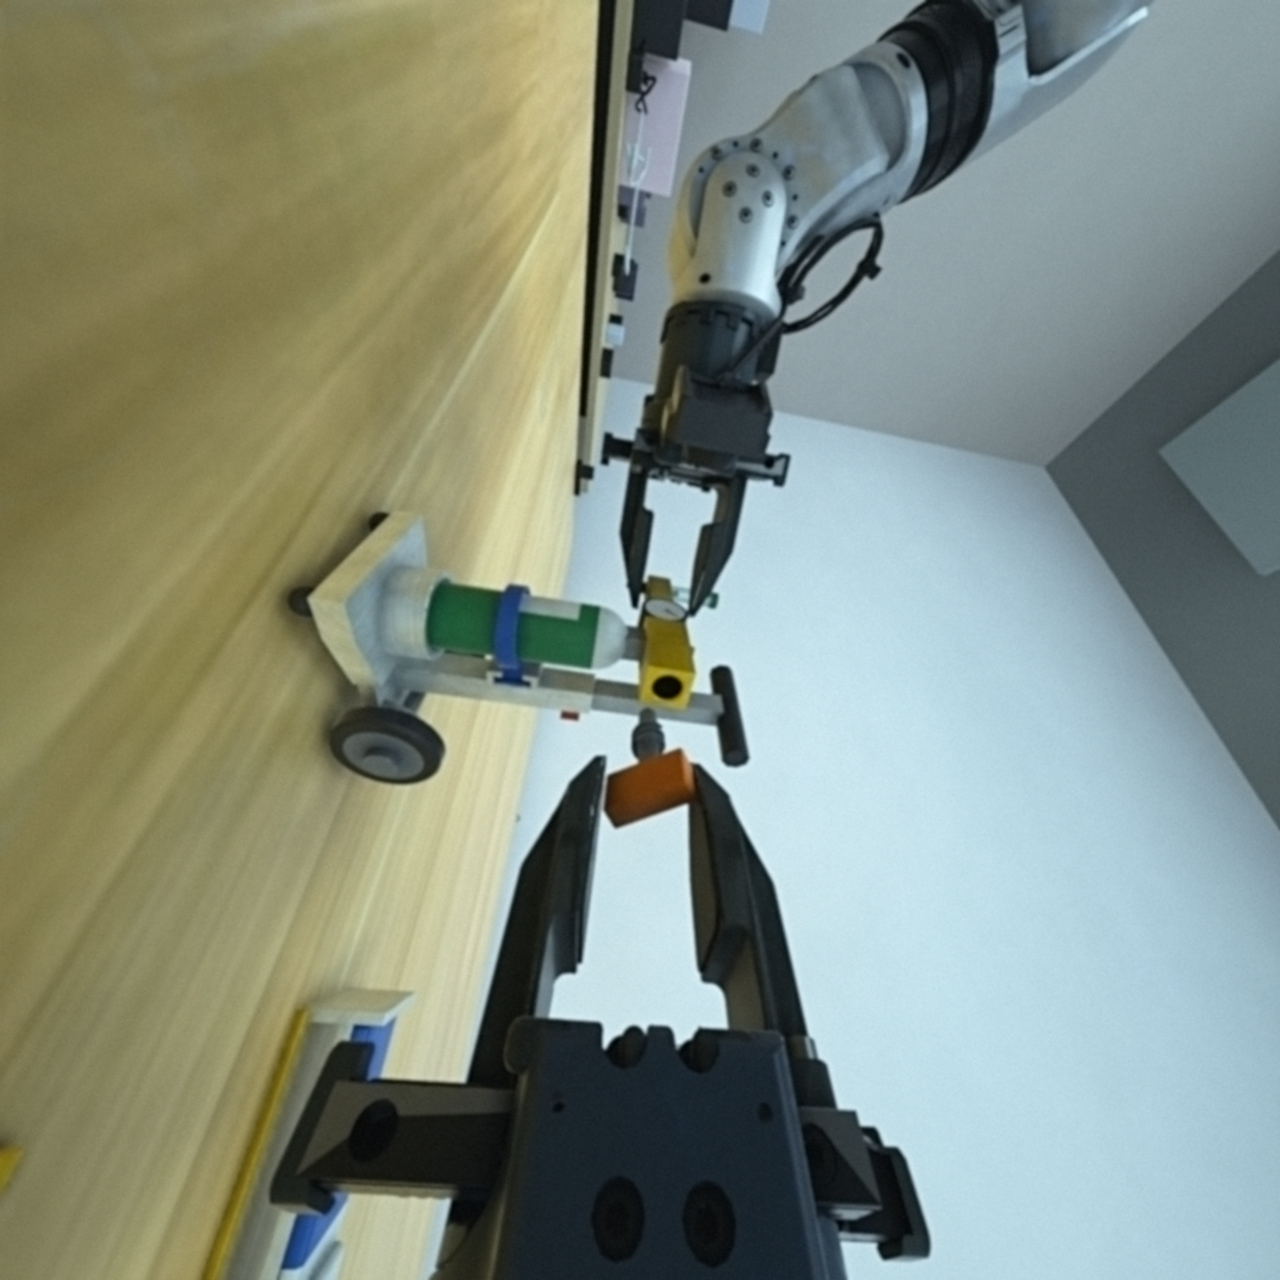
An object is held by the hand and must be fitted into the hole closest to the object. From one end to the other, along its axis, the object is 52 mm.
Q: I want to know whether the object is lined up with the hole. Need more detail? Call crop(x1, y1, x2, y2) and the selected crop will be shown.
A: crop(540, 650, 690, 800)
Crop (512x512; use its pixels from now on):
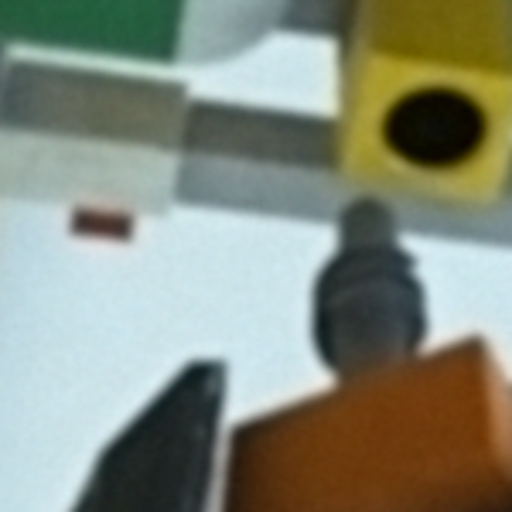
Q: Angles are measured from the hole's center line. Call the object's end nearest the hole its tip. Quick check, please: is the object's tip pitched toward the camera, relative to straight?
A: No
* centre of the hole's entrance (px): (435, 131)
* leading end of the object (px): (367, 204)
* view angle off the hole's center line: 37 degrees
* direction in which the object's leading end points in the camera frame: [0.01, -0.38, 0.93]
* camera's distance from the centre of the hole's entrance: 18.9 cm
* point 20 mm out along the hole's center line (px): (444, 242)
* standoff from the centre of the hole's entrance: 14 mm
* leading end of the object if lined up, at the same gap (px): (441, 203)
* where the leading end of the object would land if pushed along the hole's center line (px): (365, 132)
